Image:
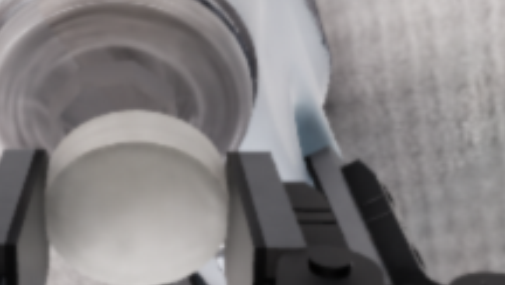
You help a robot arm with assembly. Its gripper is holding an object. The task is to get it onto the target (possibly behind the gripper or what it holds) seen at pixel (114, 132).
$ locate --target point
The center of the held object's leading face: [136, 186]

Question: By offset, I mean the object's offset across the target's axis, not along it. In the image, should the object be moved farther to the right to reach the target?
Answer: No

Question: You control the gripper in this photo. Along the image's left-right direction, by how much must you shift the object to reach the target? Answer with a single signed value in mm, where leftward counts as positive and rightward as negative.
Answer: +4 mm
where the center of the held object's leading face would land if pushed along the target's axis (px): [135, 121]
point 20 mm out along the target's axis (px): [112, 203]
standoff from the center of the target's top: 18 mm

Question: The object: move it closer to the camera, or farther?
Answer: Farther

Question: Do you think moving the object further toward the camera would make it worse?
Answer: Yes
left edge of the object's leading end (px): [45, 184]

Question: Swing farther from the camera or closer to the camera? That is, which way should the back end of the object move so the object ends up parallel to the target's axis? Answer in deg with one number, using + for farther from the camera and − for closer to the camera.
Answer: 1
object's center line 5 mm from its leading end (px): [136, 205]
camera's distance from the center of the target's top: 18.1 cm
